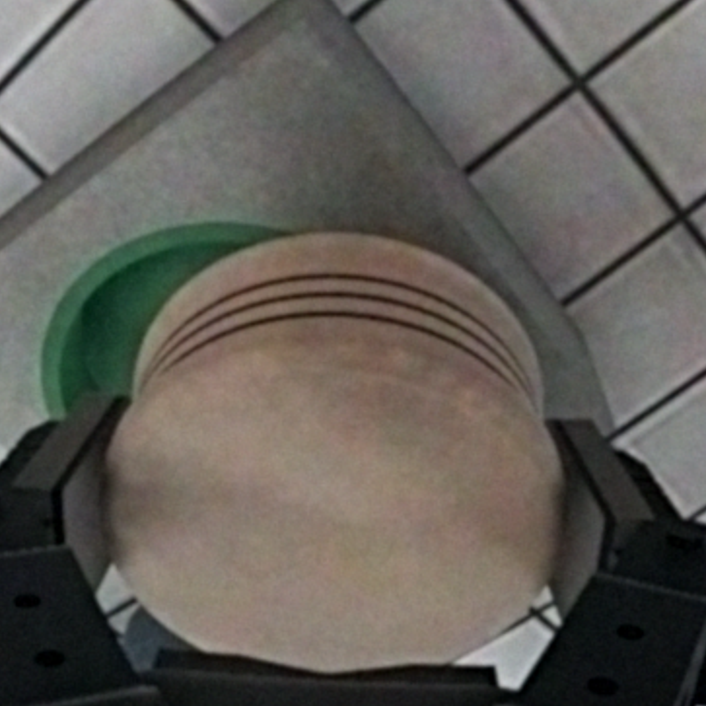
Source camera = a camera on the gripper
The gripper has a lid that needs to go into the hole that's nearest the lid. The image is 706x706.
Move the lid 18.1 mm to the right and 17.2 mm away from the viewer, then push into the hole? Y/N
No. That move goes the wrong way. Move the lid 18.1 mm to the left and 17.2 mm away from the viewer. Then guide it straight in.
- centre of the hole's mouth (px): [232, 400]
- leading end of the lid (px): [337, 411]
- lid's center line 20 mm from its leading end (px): [333, 497]
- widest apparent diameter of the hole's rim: 355 px
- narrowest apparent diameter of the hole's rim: 284 px
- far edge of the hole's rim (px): [223, 528]
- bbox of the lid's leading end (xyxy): [135, 231, 541, 551]
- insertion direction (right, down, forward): [0.00, -0.46, 0.89]
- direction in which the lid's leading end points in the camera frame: [0.01, -0.49, 0.87]
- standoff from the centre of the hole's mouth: 23.0 mm
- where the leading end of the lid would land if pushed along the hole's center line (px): [339, 333]
